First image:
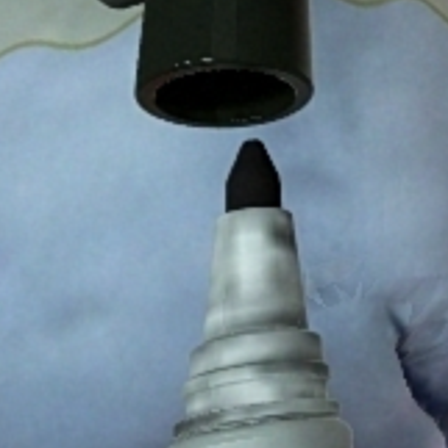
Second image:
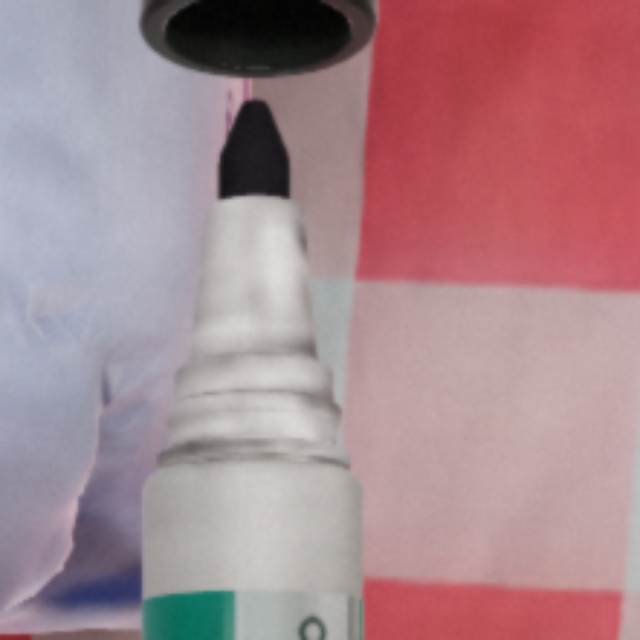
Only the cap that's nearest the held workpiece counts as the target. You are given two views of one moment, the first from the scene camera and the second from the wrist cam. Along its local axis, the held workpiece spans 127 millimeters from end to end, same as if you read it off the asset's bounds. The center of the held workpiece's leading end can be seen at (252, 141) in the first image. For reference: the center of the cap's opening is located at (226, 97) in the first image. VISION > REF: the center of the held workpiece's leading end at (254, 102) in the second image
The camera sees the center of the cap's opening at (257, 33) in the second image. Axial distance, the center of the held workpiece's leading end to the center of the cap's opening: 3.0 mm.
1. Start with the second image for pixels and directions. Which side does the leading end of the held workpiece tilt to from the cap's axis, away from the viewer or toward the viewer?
Toward

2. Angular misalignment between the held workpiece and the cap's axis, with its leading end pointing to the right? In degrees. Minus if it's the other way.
-0.9

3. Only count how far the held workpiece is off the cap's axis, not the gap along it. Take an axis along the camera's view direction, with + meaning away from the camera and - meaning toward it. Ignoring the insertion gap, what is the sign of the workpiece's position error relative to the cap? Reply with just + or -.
+

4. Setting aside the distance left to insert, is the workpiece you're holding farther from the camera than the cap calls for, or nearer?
Farther
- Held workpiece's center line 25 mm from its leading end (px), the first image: (258, 415)
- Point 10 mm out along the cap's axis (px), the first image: (223, 199)
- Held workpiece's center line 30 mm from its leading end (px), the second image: (253, 525)
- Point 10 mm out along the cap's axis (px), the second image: (255, 177)
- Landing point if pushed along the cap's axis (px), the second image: (255, 60)
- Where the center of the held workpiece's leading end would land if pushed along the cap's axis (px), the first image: (252, 112)
